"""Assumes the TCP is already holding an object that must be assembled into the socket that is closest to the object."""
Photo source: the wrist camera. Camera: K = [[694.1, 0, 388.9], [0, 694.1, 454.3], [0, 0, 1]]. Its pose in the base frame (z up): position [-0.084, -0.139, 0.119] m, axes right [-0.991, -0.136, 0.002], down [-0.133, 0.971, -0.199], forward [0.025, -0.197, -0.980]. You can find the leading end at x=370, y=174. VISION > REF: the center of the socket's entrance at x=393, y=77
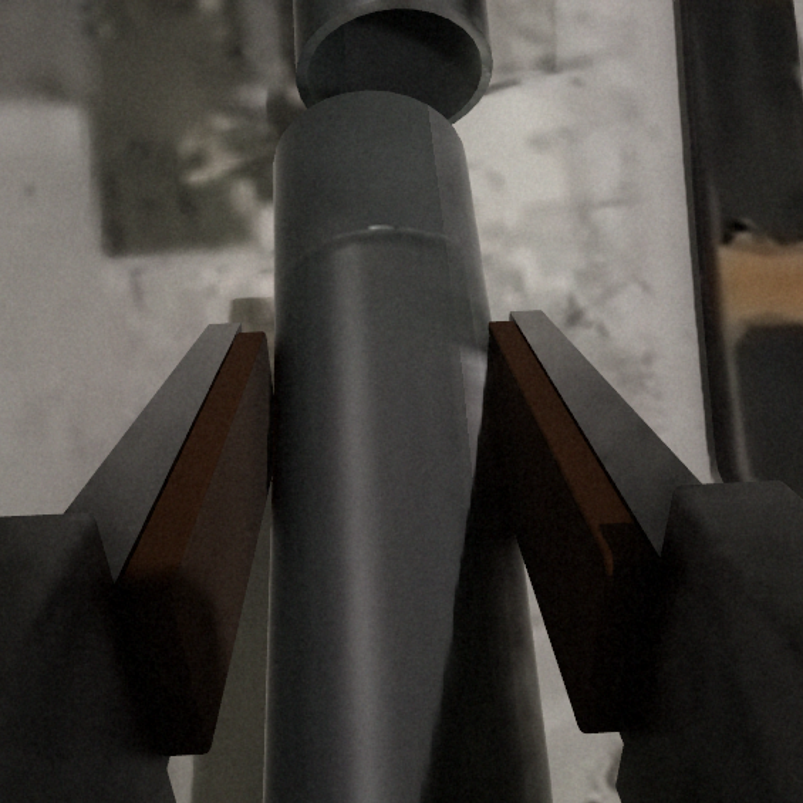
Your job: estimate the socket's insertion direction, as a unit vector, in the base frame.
[0.19, -0.98, 0.02]

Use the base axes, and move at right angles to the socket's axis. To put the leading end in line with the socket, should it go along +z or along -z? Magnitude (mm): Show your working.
Move right ≈ 4.5 mm, along [-0.98, -0.19, 0.04]
Move farther from the camera ≈ 14.9 mm, along [-0.03, -0.03, -1.00]
z: 4.5 × 0.04 + 14.9 × -1.0 = -14.7 mm
Answer: 14.7 mm -z

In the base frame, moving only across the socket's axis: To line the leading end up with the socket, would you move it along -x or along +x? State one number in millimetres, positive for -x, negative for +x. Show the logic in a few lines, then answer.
Move right ≈ 4.5 mm, along [-0.98, -0.19, 0.04]
Move farther from the camera ≈ 14.9 mm, along [-0.03, -0.03, -1.00]
x: 4.5 × -0.98 + 14.9 × -0.03 = -4.9 mm
Answer: 4.9

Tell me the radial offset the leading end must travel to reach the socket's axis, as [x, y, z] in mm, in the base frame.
[-4.9, -1.3, -14.8]

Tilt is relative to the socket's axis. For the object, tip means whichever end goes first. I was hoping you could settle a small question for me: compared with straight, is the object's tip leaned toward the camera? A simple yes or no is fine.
No

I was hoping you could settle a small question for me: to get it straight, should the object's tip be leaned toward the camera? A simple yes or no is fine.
Yes

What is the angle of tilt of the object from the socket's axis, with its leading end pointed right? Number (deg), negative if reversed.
1

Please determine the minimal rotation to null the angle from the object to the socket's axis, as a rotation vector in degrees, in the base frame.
[-13, -3, 1]

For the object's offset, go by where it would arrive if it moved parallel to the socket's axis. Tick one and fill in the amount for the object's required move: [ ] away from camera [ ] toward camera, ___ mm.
Away from camera, 14.9 mm

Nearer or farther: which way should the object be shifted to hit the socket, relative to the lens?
Farther
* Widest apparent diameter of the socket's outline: 175 px
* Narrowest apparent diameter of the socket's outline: 125 px
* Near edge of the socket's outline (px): x=391, y=6
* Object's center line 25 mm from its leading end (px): x=376, y=324
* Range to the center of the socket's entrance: 13.3 cm
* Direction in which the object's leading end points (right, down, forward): [-0.04, -0.91, 0.40]
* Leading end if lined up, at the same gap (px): x=404, y=226
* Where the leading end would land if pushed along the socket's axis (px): x=360, y=7
